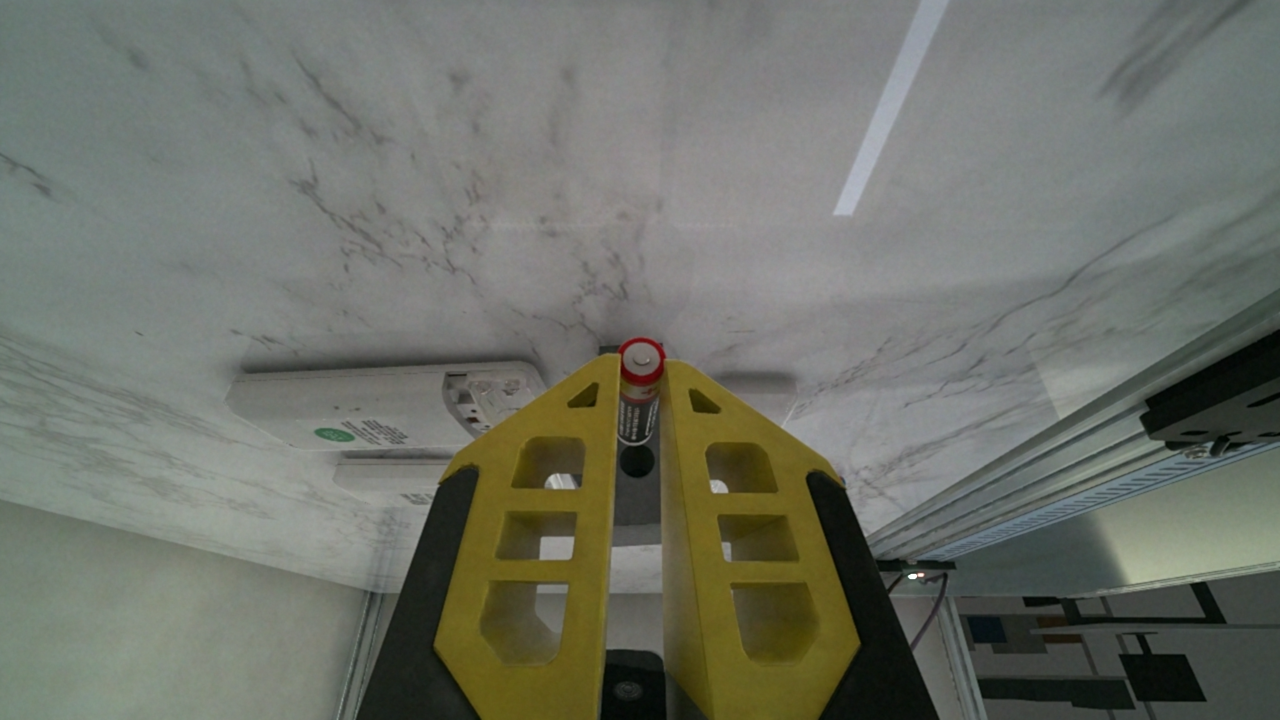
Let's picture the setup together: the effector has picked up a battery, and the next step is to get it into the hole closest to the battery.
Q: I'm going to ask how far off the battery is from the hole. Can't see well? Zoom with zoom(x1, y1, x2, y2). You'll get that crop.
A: zoom(530, 260, 760, 490)
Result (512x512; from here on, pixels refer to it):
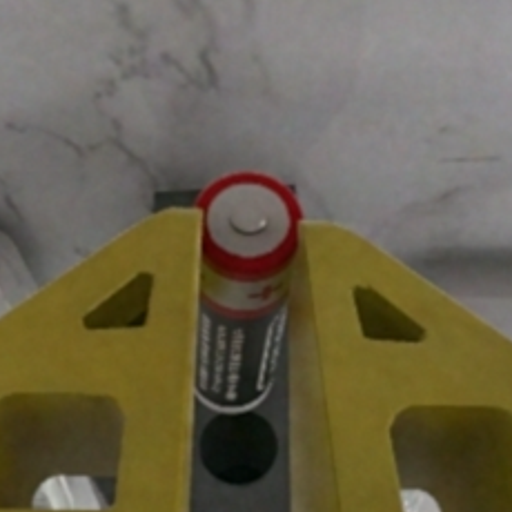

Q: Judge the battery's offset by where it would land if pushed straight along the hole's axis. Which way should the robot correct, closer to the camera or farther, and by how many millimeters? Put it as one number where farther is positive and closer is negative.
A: +3 mm

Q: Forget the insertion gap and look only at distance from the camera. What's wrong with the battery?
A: Too close to the camera.

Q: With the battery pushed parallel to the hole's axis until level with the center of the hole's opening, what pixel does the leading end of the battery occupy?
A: (236, 465)

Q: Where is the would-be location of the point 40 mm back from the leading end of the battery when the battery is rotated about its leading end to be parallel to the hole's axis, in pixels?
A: (219, 206)

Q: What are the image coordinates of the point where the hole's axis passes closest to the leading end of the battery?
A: (232, 353)

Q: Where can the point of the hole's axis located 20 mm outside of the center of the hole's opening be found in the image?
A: (235, 396)

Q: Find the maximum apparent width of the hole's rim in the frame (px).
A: 80 px

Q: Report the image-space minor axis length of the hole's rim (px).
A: 76 px

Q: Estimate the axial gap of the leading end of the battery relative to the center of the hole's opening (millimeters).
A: 34 mm

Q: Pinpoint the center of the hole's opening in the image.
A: (238, 446)

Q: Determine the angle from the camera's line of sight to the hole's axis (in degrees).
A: 20°

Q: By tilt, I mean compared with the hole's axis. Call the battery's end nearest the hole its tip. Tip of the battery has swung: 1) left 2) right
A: 1

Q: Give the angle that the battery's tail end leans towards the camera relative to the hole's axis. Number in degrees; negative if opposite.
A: +5

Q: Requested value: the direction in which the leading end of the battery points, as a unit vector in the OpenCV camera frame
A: [-0.05, 0.44, 0.90]

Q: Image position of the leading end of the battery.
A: (230, 375)
